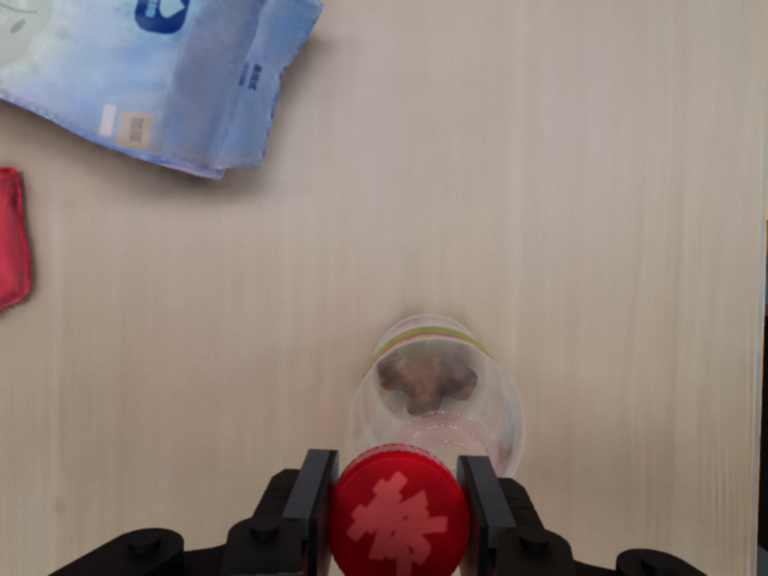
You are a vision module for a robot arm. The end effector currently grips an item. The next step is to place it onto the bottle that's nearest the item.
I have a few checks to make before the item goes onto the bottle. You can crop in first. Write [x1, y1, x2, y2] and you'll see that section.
[250, 286, 540, 576]
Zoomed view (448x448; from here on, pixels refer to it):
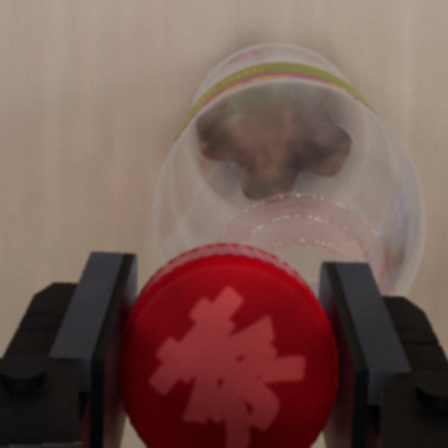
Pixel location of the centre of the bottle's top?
[303, 316]
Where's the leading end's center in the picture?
[226, 347]
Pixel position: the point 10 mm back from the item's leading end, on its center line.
[227, 361]
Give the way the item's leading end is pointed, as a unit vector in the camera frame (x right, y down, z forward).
[0.01, 0.15, 0.99]
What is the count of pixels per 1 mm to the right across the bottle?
6.3
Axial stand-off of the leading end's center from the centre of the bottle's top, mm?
15.0 mm
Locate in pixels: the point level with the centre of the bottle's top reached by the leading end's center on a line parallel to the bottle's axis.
[229, 312]
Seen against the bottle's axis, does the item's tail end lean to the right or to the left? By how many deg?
3° right
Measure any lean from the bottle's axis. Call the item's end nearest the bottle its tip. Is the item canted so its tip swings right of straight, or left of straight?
Left
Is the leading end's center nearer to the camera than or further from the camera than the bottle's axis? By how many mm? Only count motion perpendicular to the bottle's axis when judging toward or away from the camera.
0.6 mm nearer
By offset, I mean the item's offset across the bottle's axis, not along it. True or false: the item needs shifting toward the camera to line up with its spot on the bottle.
False
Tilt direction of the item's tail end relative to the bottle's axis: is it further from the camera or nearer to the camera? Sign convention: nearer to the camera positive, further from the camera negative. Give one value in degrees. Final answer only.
10
